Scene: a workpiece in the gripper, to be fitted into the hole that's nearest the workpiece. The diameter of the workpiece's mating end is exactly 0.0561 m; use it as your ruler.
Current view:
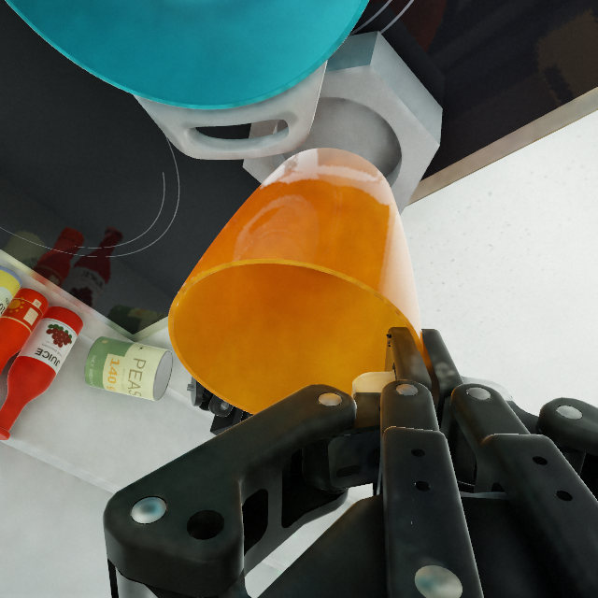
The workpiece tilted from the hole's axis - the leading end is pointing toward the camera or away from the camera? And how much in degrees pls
5.1° away
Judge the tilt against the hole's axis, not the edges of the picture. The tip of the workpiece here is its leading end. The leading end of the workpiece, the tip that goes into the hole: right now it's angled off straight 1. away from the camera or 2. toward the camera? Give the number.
1
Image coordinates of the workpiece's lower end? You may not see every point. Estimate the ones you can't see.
(330, 203)
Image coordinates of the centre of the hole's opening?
(334, 157)
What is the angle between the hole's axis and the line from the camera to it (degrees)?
37.4
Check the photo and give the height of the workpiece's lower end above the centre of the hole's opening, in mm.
28.5
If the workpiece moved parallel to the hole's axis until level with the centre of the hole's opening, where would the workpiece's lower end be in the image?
(341, 159)
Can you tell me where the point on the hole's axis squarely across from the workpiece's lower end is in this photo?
(323, 201)
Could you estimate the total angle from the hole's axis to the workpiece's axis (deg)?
5.1
